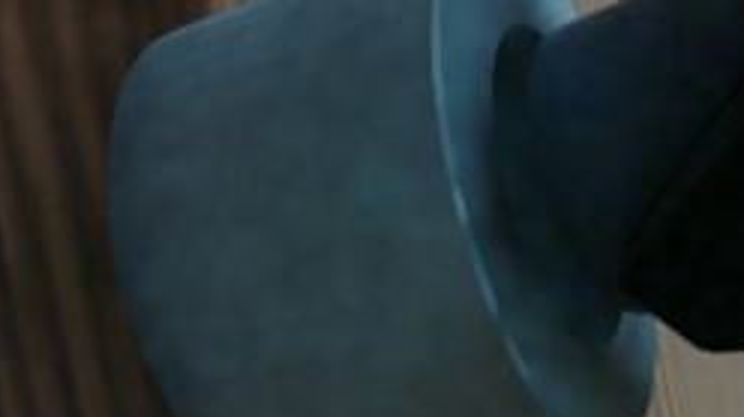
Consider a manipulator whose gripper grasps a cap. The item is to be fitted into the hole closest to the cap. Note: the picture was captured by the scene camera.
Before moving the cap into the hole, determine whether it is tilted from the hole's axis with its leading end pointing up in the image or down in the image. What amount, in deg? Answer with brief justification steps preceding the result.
Leading end at x=611, y=169
10 mm back along its center line: x=693, y=140
If it were straight, that would be at x=700, y=144
The difference has a component of 5.2 px up in the image
At about 9.67 px/mm, that's 5.2 / 9.67 = 0.5 mm
Its back end leans asin(0.5 / 10) = 3° that way, so its leading end points down in the image
Answer: 3° down
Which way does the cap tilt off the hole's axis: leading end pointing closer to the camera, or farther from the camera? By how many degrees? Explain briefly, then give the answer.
If it were straight, the cap would be seen about 74° from end-on
It's seen about 63° from end-on
Its back end leans 74 - 63 = 11° closer to the camera, so its leading end points farther from the camera
Answer: 11° farther
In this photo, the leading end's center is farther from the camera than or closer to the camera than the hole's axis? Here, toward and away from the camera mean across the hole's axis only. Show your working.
Leading end at x=611, y=169, hole at x=564, y=188
Gap along the axis ≈ 6.3 mm
Pushed straight in, it lands at x=558, y=184
Its miss has a component of 4.9 px closer to the camera
Scale that way ≈ 2.88 px/mm
Offset = 4.9 / 2.88 = 1.7 mm
Answer: closer
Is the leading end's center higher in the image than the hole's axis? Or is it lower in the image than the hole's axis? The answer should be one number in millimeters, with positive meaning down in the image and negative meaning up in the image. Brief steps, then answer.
Leading end at x=611, y=169, hole at x=564, y=188
Gap along the axis ≈ 6.3 mm
Pushed straight in, it lands at x=558, y=184
Its miss has a component of 5.1 px up in the image
Scale that way ≈ 9.14 px/mm
Offset = 5.1 / 9.14 = 0.6 mm
Answer: -0.6
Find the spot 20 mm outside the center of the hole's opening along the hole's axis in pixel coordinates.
x=739, y=138
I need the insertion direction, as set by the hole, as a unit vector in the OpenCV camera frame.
[-0.89, 0.19, 0.42]
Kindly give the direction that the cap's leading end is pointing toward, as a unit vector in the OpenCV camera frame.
[-0.79, 0.19, 0.59]
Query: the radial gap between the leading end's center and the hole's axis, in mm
1.8
